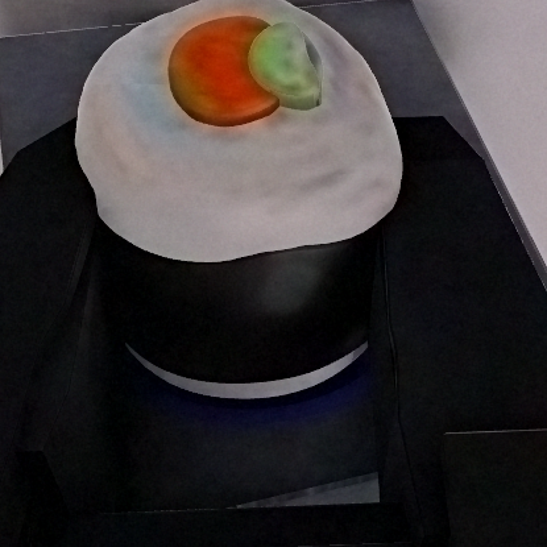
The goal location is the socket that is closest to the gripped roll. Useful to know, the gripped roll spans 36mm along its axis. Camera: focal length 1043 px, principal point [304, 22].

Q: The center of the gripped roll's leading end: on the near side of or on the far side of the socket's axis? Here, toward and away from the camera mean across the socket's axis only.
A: Near side
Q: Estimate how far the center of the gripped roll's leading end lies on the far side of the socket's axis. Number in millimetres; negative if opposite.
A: -2
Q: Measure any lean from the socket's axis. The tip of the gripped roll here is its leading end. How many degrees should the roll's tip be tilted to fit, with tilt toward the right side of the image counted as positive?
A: -8°
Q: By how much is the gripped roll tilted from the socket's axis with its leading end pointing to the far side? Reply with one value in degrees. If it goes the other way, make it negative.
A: -1
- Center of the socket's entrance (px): [247, 277]
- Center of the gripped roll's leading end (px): [249, 281]
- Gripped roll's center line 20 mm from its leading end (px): [244, 177]
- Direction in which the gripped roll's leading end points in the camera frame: [-0.01, 0.74, 0.67]
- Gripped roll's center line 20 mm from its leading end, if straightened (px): [267, 182]
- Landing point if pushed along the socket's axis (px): [247, 291]
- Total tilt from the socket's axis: 8°
